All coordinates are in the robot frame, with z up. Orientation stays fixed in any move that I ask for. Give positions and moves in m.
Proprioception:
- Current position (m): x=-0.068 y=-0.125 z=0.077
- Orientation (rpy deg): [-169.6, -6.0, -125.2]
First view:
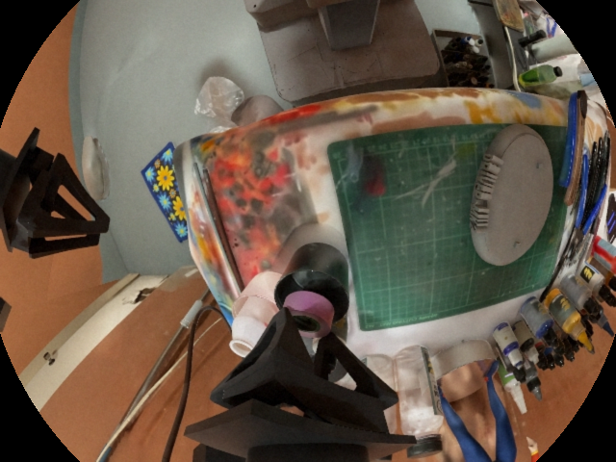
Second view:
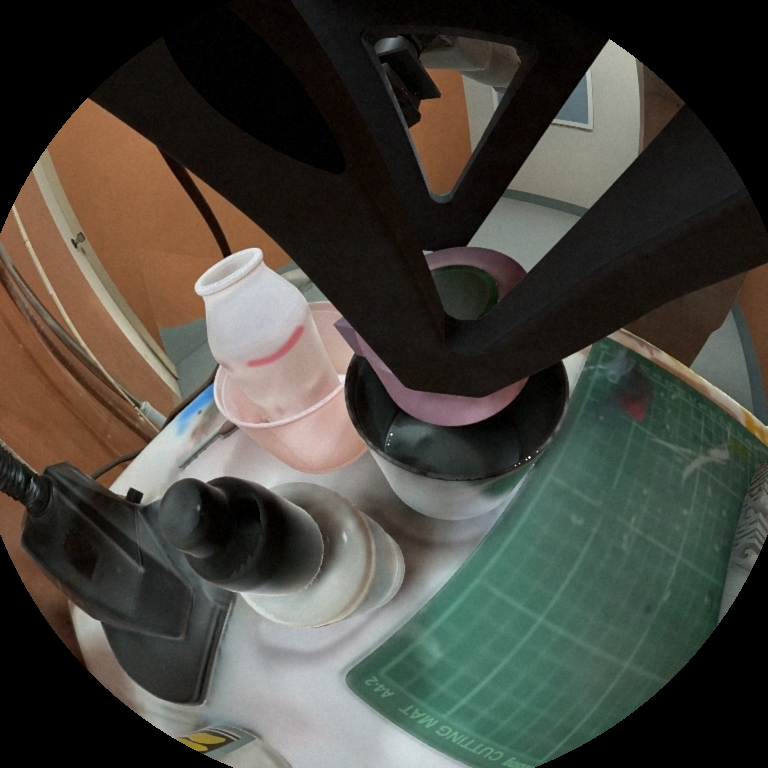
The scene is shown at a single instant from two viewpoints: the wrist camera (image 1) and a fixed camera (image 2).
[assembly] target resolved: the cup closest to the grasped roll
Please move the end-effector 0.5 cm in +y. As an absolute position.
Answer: x=-0.068 y=-0.120 z=0.077

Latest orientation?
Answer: [-169.6, -6.0, -125.2]
